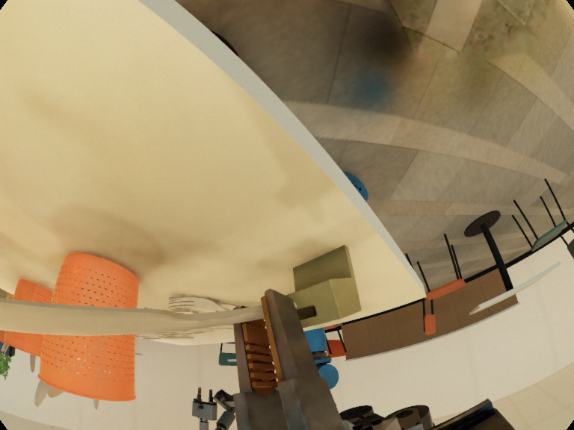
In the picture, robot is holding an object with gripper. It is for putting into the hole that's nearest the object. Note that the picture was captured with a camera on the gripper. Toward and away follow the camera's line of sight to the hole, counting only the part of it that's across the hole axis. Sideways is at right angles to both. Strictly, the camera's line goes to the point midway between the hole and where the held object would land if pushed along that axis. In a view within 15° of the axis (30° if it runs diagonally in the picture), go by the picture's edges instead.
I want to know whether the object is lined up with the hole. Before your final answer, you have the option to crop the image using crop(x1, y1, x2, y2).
crop(270, 230, 370, 330)
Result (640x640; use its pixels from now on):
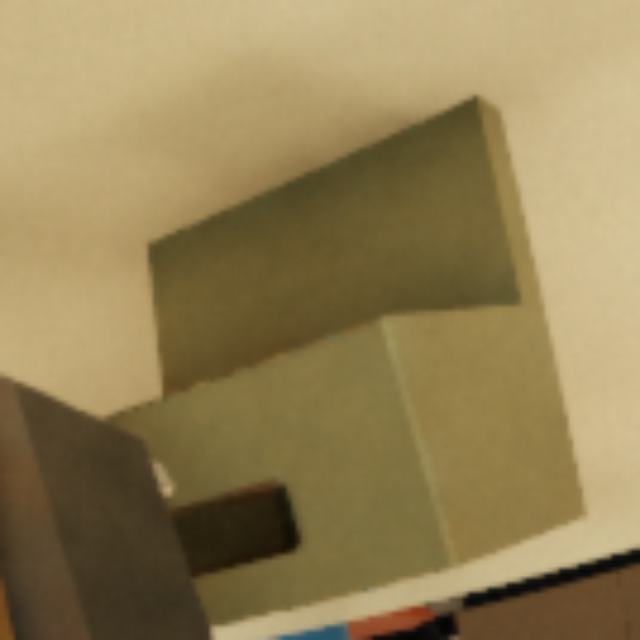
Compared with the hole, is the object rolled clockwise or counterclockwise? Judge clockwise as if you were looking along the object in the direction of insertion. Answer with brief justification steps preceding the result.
Across its leading end, its midline runs from [148, 473] to [164, 500]
Matched to the hole, that would run from [152, 471] to [160, 502]
So it's rolled about 18° counterclockwise
So: Counterclockwise
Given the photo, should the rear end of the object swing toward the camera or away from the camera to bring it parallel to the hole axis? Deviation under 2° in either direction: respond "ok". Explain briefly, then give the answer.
If it were straight, the object would be seen about 39° from end-on
It's seen about 27° from end-on
Its rear end leans 39 - 27 = 12° toward the camera, so its leading end points away from the camera
So: Away
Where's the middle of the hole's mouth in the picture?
[228, 530]
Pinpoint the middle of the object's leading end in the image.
[156, 487]
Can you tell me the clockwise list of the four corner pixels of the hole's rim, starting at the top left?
[159, 512], [283, 475], [303, 549], [177, 581]
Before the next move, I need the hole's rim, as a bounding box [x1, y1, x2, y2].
[159, 475, 303, 581]
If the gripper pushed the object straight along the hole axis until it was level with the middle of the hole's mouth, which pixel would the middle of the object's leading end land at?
[217, 476]
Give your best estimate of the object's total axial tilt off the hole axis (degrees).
12°
